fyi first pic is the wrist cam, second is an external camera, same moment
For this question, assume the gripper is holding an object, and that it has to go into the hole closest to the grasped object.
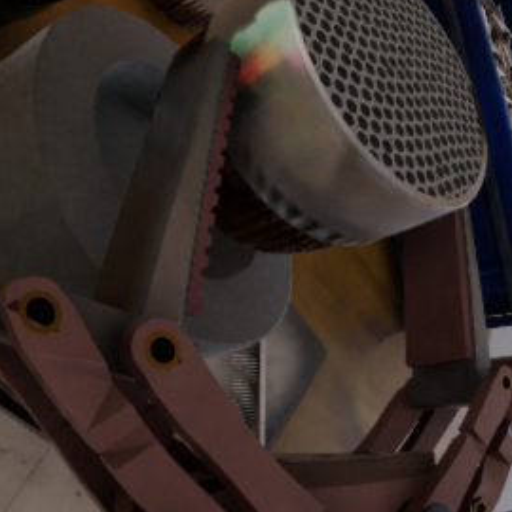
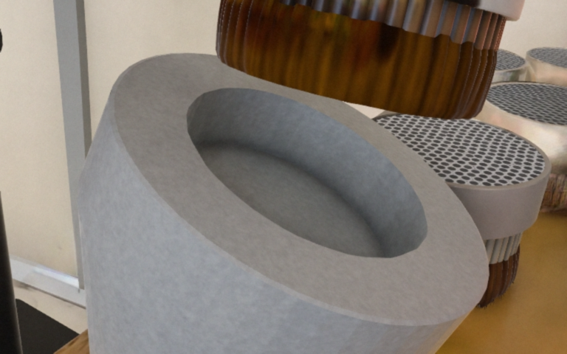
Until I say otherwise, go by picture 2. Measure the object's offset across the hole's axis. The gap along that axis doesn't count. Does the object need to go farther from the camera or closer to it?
Farther from the camera, by 3.0 mm.
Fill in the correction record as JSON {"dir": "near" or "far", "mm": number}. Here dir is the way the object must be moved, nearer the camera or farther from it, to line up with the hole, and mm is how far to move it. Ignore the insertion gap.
{"dir": "far", "mm": 3.0}
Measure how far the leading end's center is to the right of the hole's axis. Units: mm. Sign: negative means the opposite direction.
-3.2
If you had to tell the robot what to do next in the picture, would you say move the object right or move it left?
I'd say move it right.
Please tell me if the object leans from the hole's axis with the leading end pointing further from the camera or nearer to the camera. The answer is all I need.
nearer
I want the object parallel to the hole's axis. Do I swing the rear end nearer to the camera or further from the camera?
nearer
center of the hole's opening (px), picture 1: (184, 165)
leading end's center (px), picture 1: (258, 140)
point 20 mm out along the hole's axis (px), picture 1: (231, 139)
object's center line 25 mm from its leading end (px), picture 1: (314, 109)
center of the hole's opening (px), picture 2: (311, 163)
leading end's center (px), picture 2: (345, 84)
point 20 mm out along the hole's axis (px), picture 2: (342, 110)
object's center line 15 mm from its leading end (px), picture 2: (358, 31)
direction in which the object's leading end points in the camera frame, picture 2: [-0.21, 0.94, 0.27]
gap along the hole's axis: 28.4 mm
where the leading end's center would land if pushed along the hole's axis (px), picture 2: (300, 161)
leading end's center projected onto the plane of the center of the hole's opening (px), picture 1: (189, 177)
